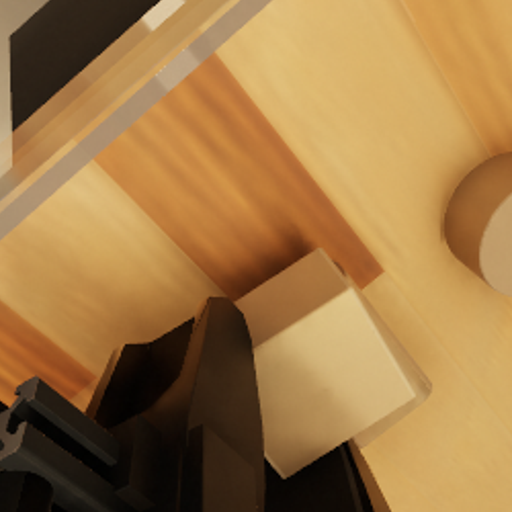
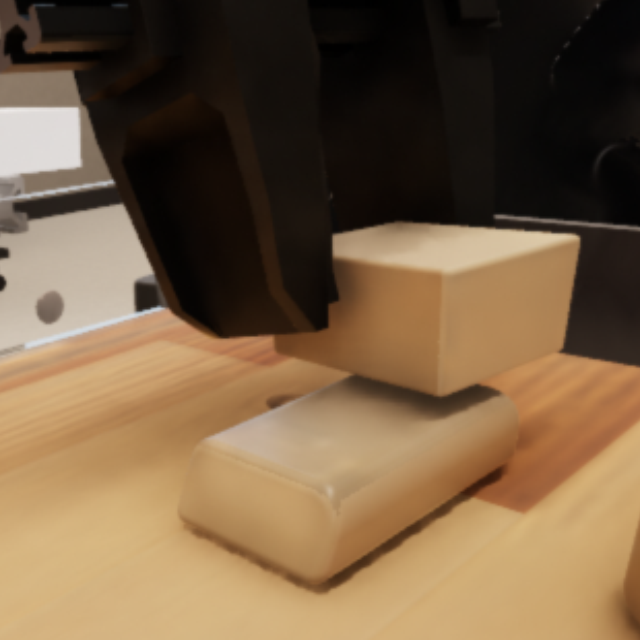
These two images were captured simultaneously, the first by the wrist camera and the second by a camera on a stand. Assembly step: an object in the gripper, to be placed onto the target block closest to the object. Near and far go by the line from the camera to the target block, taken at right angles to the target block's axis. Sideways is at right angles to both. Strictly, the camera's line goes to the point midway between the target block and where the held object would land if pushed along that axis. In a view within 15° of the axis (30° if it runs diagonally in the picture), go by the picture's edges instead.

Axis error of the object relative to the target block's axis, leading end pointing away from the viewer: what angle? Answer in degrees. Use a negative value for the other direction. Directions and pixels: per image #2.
-1

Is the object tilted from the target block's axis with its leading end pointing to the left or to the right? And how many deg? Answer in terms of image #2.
1° right

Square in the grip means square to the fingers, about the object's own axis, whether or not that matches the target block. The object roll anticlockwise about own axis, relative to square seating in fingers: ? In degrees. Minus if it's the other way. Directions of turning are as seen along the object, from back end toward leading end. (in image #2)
-6

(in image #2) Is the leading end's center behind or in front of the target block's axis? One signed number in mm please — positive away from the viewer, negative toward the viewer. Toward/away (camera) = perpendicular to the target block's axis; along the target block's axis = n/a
20

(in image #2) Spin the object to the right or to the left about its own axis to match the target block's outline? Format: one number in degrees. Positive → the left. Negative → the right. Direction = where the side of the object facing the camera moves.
-6
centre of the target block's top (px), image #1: (353, 375)
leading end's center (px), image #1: (287, 338)
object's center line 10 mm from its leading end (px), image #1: (303, 368)
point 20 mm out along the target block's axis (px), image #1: (396, 437)
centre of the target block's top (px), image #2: (359, 412)
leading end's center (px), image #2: (411, 352)
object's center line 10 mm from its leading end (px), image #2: (417, 284)
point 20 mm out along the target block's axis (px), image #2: (371, 256)
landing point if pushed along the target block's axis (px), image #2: (410, 366)
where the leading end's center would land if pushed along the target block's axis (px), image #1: (283, 332)
